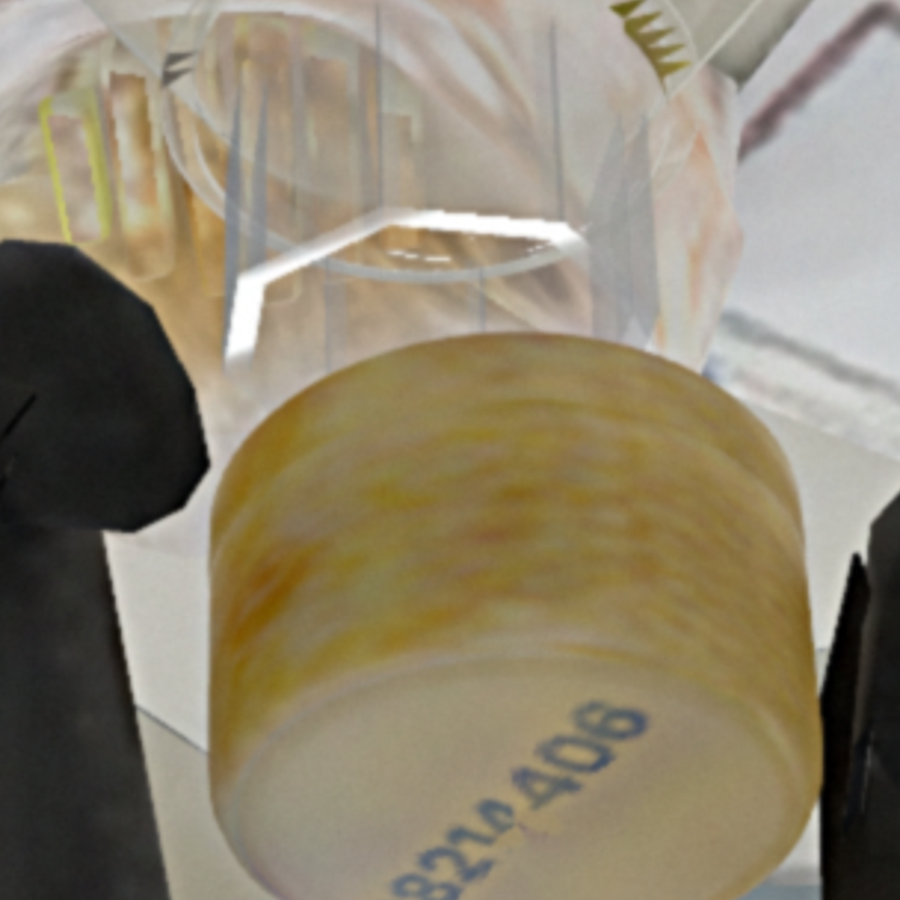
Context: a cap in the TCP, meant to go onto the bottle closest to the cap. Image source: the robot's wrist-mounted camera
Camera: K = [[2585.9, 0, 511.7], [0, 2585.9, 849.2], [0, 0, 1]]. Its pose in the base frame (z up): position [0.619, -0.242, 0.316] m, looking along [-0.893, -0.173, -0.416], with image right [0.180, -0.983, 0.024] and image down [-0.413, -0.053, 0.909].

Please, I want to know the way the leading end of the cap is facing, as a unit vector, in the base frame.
[-0.12, -0.01, -0.99]
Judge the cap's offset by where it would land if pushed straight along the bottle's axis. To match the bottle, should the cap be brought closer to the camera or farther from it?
Farther
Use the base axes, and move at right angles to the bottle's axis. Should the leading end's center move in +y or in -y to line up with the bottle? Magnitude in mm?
+y, 2.4 mm
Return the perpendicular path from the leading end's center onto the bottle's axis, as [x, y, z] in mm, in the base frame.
[-5.1, 2.4, 0.0]
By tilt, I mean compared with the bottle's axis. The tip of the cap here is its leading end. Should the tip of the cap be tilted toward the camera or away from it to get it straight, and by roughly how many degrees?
Toward the camera, 7°
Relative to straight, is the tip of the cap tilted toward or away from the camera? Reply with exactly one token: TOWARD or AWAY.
AWAY
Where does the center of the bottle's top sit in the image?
[439, 345]
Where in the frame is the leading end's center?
[505, 529]
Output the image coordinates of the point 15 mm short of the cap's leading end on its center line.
[516, 783]
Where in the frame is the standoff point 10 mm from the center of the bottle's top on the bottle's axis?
[441, 504]
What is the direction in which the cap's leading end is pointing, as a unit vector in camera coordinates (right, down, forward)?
[-0.03, -0.85, 0.52]
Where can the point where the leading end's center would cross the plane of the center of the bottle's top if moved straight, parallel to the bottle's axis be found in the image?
[499, 290]
